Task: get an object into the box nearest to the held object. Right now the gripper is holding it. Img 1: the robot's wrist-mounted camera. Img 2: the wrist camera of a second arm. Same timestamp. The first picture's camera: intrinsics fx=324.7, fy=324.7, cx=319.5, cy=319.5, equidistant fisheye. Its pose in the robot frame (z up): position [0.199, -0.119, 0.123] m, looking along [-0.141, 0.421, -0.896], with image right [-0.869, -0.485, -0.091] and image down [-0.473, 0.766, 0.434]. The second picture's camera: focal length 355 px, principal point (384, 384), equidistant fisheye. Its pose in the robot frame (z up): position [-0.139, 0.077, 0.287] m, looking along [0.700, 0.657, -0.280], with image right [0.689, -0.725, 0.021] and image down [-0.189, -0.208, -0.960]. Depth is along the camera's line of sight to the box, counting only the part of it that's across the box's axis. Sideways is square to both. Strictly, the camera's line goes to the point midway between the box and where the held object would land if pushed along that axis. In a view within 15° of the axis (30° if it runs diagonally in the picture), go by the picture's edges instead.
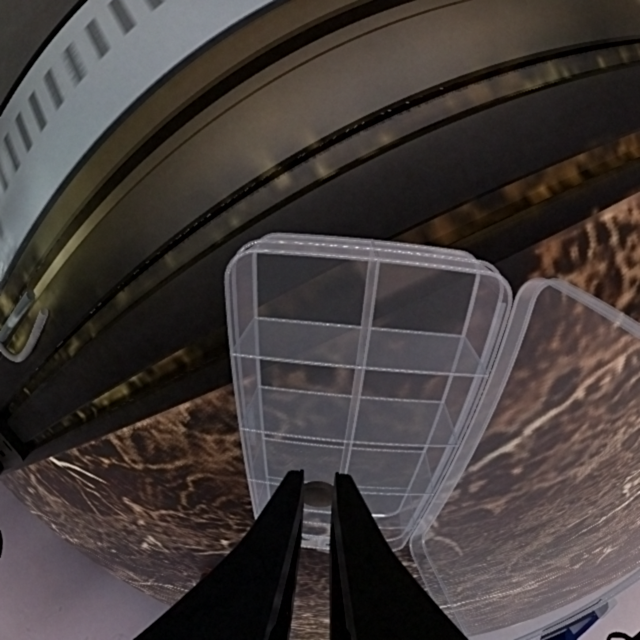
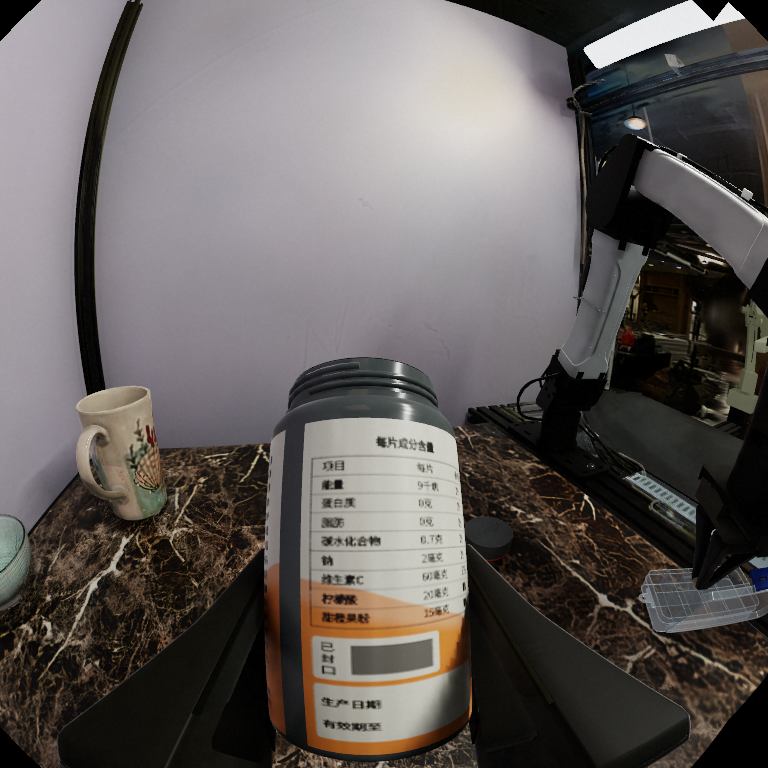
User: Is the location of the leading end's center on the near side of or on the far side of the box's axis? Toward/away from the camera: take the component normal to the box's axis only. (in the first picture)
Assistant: far side
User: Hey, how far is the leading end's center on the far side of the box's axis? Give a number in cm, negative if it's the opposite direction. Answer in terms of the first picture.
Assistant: +1.04
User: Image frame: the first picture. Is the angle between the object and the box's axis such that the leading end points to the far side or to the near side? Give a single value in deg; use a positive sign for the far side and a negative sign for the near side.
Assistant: -0.3
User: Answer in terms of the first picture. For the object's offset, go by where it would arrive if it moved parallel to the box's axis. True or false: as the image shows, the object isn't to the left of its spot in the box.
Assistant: True
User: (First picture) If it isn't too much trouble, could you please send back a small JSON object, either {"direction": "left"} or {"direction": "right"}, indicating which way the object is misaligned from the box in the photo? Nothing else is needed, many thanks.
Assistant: {"direction": "right"}
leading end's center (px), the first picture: (318, 488)
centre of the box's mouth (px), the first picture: (295, 463)
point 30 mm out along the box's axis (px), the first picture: (277, 554)
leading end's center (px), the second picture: (696, 583)
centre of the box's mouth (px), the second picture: (701, 578)
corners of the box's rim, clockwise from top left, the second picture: (687, 568), (705, 567), (715, 587), (697, 589)
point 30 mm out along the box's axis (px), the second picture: (715, 554)
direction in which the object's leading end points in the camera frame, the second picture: [-0.01, 0.95, 0.30]
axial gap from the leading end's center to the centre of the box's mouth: 0.07 cm
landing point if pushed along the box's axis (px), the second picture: (696, 584)
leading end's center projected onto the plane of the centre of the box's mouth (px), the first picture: (319, 486)
